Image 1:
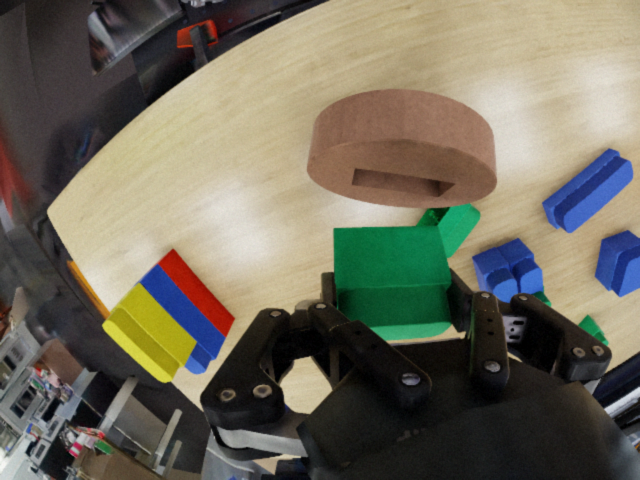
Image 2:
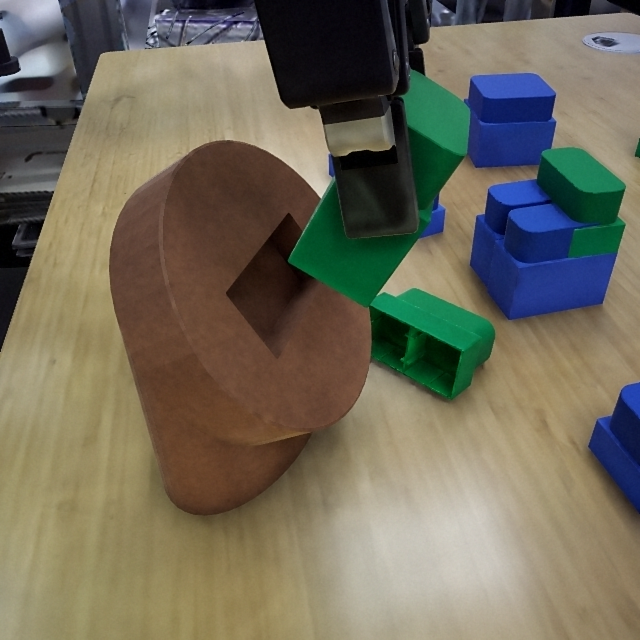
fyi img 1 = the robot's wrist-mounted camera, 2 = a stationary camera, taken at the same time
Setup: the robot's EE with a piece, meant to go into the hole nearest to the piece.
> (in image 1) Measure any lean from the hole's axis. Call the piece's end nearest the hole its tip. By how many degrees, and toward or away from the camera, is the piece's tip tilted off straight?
25.9 degrees, away from the camera.

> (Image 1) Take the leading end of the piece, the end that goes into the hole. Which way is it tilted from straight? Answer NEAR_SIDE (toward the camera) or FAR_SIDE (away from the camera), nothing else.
FAR_SIDE

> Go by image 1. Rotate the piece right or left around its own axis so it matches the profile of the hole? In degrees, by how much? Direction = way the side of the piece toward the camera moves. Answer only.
right, 2.1°

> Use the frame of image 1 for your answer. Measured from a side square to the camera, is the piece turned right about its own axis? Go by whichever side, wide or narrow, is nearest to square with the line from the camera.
yes

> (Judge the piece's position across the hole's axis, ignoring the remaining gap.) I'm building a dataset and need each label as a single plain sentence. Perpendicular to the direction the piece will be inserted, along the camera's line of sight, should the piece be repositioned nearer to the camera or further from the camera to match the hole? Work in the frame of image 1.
It should be repositioned further from the camera.

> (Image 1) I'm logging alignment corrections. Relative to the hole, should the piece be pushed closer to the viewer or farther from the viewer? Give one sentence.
It should be pushed farther from the viewer.
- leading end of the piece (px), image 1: (384, 241)
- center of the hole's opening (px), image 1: (401, 183)
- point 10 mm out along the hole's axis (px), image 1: (400, 198)
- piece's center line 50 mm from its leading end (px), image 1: (393, 318)
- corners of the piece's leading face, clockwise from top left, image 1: (333, 227), (438, 225), (426, 253), (333, 256)
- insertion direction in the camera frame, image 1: [0.13, -0.99, 0.12]
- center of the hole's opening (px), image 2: (283, 280)
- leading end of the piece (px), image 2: (344, 243)
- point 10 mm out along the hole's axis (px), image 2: (301, 273)
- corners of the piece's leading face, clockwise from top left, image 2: (325, 189), (390, 229), (367, 309), (286, 261)
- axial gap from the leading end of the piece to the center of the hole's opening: 41 mm
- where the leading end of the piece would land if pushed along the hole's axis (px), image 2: (264, 280)
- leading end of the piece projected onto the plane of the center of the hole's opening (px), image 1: (389, 178)
